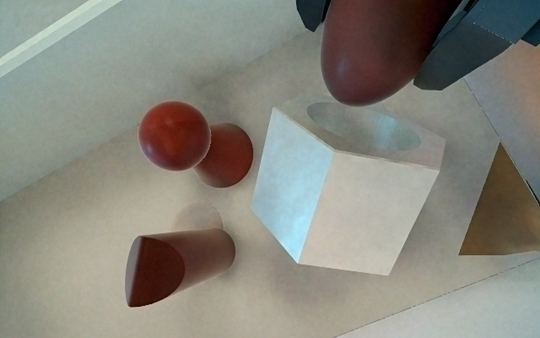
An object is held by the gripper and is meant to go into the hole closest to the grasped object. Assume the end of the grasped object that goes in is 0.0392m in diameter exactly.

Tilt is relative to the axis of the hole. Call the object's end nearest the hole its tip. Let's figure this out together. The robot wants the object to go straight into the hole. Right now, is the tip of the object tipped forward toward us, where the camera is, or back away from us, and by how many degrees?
Forward toward us, 9 degrees.
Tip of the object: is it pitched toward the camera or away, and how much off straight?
Toward, 9°
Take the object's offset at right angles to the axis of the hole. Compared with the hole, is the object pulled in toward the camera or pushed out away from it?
Pulled in
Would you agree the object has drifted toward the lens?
Yes
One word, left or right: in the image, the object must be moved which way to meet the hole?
right
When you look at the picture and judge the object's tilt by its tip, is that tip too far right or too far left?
The tip is too far left.
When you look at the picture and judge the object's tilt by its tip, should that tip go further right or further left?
The tip should go further right.
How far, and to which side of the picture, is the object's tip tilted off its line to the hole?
11° to the left
